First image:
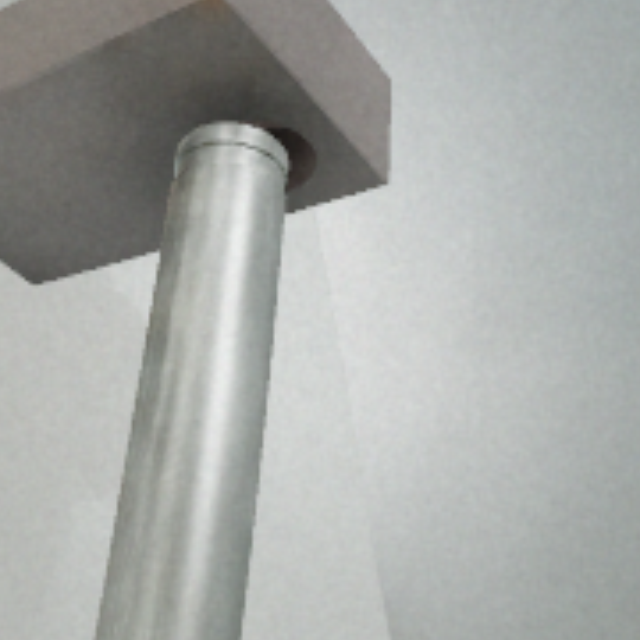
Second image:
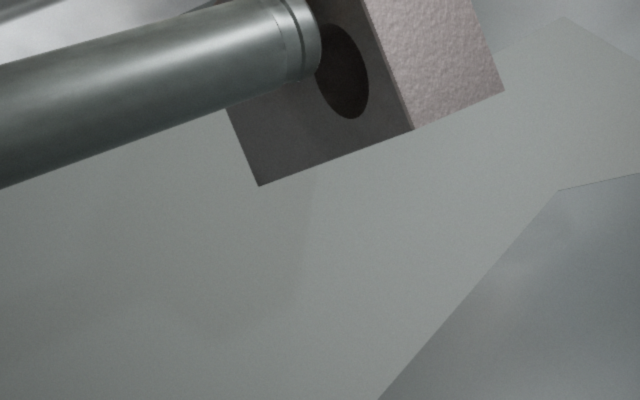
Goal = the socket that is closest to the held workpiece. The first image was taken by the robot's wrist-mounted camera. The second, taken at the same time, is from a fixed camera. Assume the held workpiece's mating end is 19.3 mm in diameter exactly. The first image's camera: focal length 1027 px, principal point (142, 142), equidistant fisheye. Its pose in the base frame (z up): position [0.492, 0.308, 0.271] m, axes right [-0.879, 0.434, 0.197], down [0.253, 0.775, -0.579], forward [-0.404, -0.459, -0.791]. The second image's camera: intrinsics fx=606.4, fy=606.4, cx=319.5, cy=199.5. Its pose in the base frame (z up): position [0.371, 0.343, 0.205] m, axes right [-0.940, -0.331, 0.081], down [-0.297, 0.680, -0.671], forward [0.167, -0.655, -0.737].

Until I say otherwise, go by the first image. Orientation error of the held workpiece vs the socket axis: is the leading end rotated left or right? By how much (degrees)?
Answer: left, 1°
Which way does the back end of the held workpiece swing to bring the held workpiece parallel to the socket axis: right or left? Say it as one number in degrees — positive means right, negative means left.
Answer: -1
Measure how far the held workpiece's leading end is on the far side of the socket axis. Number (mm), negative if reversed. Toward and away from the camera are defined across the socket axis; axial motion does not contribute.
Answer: -9.7
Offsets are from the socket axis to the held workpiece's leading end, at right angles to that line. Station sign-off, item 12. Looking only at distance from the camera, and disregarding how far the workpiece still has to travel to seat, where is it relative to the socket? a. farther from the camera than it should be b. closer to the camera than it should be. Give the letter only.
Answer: b
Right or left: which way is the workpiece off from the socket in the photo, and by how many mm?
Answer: Left, 4.5 mm
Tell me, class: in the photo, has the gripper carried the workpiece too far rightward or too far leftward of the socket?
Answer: It has carried it too far leftward.
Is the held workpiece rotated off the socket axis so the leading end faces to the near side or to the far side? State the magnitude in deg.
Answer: 0°
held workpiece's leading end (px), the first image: (233, 154)
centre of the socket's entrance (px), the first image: (258, 158)
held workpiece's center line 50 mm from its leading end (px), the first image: (198, 426)
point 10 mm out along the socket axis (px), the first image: (252, 203)
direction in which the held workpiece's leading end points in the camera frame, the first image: [0.15, -0.78, 0.61]
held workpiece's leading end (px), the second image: (297, 33)
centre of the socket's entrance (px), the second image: (338, 72)
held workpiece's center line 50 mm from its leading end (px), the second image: (62, 107)
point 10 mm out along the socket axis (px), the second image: (301, 85)
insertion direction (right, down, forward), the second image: [0.82, -0.38, 0.43]
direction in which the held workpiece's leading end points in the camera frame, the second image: [0.81, -0.38, 0.44]
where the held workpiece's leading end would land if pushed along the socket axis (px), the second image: (325, 24)
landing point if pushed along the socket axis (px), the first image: (237, 121)
